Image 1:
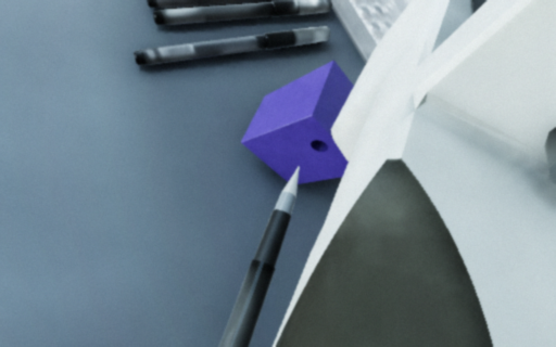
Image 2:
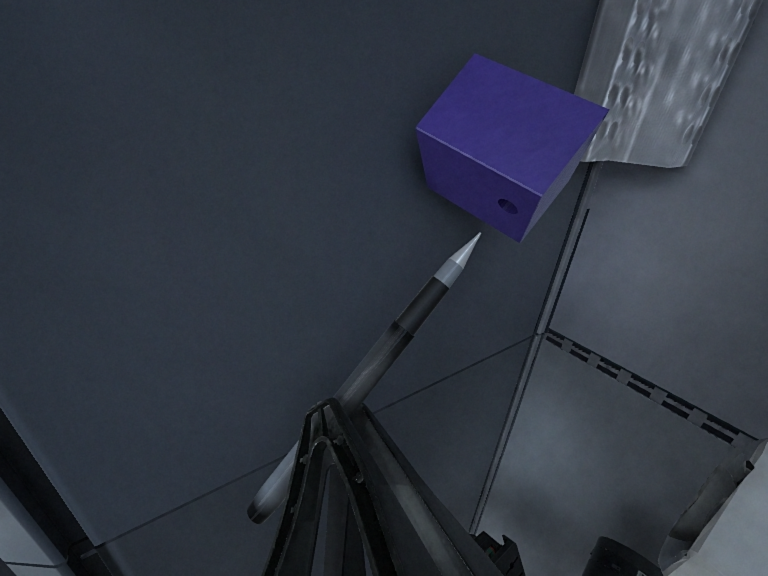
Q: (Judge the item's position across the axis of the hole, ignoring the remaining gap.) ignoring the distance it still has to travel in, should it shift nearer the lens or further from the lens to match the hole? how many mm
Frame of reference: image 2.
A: further from the lens, 6.4 mm
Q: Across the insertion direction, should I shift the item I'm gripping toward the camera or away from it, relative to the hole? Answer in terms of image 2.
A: I should shift it away from the camera.
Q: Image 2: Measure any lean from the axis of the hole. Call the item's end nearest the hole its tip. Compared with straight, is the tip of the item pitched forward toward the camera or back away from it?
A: The tip is pitched forward toward the camera.
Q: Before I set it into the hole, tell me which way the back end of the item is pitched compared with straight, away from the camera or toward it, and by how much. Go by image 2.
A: Away from the camera by 2°
